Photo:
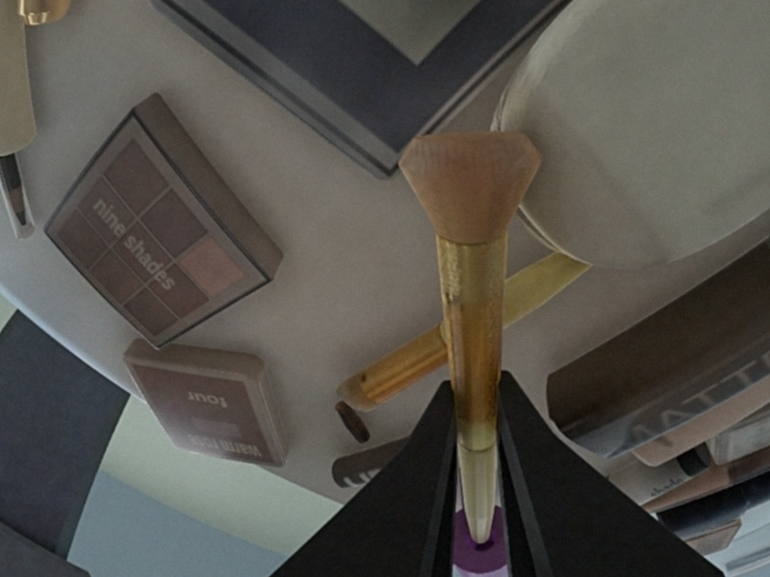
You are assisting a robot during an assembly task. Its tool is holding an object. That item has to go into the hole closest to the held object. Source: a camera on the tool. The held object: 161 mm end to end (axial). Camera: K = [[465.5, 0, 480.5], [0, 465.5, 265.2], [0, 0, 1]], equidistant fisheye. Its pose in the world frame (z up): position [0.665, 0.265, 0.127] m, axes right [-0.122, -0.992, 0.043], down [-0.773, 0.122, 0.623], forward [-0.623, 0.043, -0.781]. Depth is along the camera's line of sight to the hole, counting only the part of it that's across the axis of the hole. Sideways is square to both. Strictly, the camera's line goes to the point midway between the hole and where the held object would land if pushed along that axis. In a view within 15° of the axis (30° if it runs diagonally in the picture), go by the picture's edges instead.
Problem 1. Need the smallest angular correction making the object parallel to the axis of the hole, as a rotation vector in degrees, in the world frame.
[0, -2, 6]
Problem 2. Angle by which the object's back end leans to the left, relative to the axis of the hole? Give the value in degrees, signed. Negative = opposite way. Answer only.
-6
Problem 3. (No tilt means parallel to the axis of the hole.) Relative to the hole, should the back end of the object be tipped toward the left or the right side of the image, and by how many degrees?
Toward the left side, 6 degrees
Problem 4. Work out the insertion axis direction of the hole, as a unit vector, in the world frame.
[-1.00, 0.00, 0.00]
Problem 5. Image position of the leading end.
[480, 536]
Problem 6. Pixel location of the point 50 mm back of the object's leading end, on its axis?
[476, 483]
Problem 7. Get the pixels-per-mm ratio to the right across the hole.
2.4
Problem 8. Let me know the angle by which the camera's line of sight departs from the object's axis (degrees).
20°
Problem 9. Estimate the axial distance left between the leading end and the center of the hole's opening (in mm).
1.8 mm
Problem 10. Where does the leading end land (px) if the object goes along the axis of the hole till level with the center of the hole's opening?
[480, 537]
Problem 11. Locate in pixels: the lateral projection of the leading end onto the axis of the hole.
[480, 535]
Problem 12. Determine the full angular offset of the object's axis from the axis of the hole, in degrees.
6°
